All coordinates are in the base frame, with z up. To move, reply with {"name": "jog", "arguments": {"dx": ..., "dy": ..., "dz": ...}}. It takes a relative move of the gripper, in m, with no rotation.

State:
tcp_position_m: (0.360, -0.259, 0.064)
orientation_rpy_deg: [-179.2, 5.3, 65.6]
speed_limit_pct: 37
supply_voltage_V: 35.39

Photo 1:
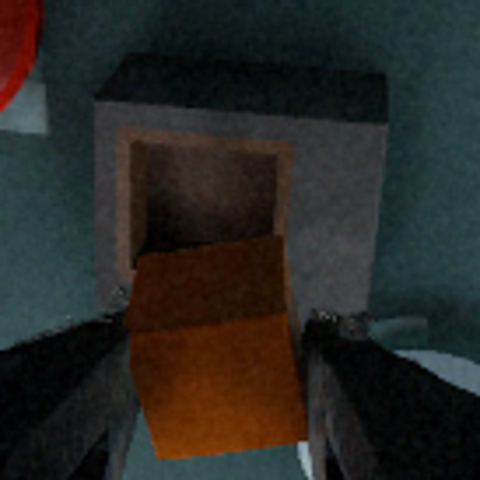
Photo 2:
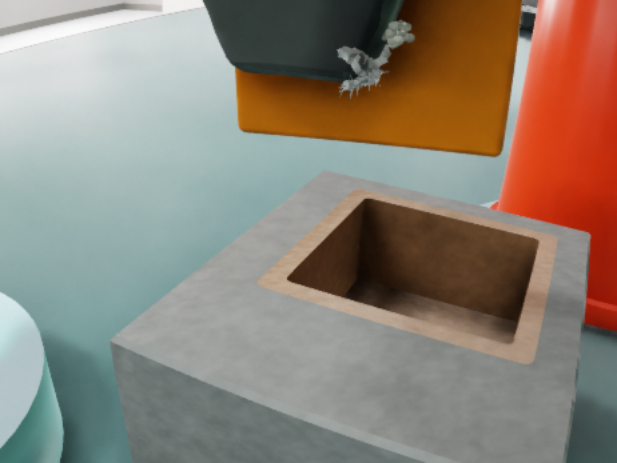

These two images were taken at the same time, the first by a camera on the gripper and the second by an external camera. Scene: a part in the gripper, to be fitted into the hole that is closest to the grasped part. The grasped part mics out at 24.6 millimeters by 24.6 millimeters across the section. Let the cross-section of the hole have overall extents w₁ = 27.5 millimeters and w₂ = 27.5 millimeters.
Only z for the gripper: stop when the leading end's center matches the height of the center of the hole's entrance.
{"name": "jog", "arguments": {"dx": 0.000, "dy": 0.000, "dz": -0.022}}
